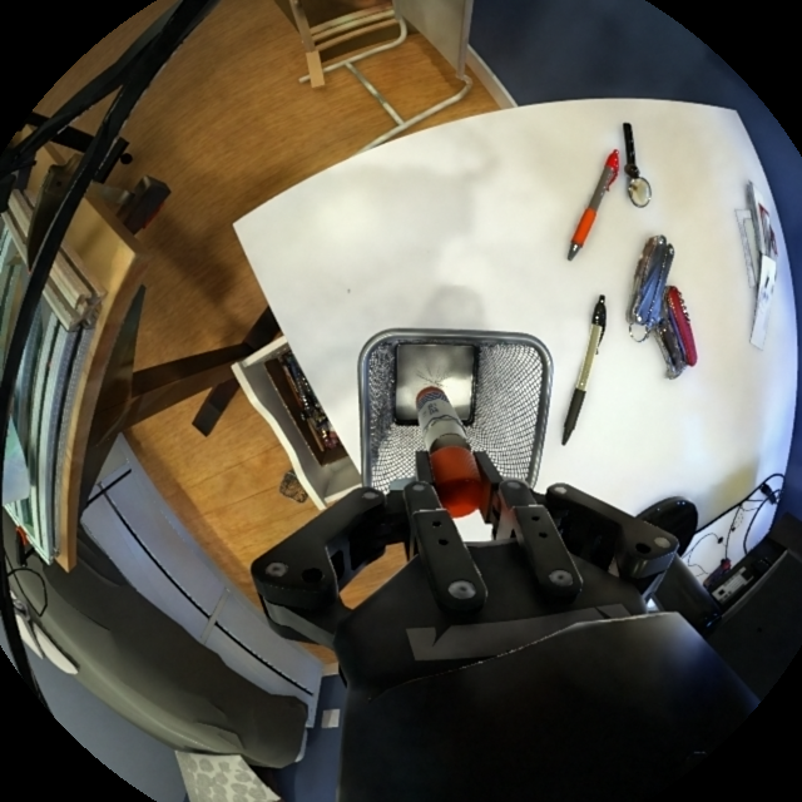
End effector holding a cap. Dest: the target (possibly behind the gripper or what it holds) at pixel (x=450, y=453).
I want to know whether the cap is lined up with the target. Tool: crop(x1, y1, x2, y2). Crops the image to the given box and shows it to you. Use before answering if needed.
crop(380, 390, 510, 520)
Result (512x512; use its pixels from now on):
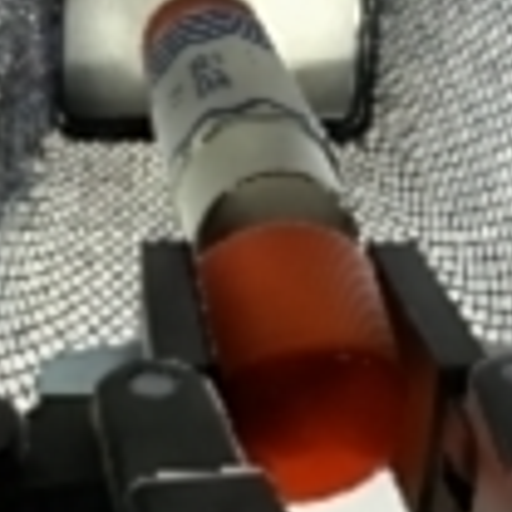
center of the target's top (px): [276, 249]
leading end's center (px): [278, 306]
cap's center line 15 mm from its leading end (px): [294, 381]
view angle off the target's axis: 27°
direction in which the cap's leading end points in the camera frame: [-0.01, -0.44, 0.90]
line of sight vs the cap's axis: 39°
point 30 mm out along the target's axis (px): [314, 358]
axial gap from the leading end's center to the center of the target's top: 1.01 cm
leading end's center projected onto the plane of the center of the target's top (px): [267, 272]
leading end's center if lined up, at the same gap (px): [288, 282]
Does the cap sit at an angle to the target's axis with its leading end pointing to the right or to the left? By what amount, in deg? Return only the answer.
4° right
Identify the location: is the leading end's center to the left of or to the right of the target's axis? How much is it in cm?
0.22 cm left
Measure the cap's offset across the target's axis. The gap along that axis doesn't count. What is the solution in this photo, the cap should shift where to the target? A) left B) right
B
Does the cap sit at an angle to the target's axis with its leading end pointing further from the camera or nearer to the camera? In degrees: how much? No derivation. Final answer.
9° nearer
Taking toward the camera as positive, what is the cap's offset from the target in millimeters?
-3.0 mm
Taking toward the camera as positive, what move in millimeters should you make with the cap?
3.0 mm
